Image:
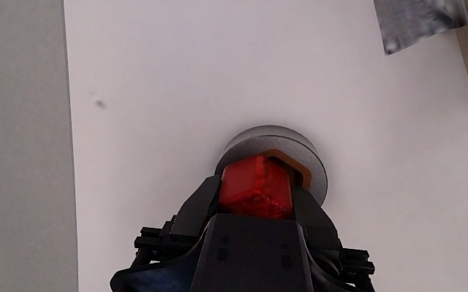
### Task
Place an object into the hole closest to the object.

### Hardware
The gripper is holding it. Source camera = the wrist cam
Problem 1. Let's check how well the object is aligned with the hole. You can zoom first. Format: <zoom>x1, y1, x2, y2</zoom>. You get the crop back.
<zoom>180, 80, 350, 250</zoom>
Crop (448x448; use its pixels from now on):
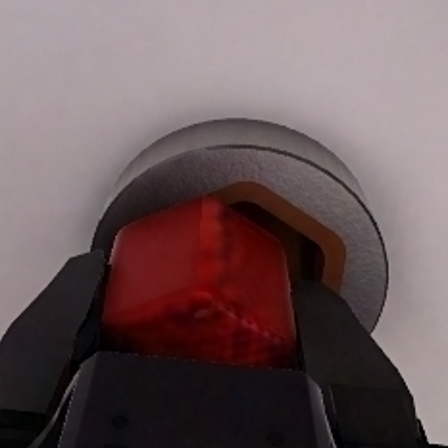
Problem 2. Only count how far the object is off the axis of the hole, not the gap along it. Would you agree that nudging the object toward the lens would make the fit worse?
Yes
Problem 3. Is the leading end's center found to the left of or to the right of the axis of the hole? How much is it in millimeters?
Left, 9 mm
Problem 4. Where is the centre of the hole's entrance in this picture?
(234, 284)
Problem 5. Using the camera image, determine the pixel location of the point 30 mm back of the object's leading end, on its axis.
(192, 352)
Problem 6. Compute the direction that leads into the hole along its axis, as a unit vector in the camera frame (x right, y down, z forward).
[0.11, -0.40, 0.91]
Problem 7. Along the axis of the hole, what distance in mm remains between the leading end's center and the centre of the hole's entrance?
1 mm
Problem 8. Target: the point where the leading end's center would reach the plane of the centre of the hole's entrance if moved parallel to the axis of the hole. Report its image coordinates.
(197, 271)
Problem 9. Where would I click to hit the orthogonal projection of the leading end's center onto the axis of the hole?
(234, 287)
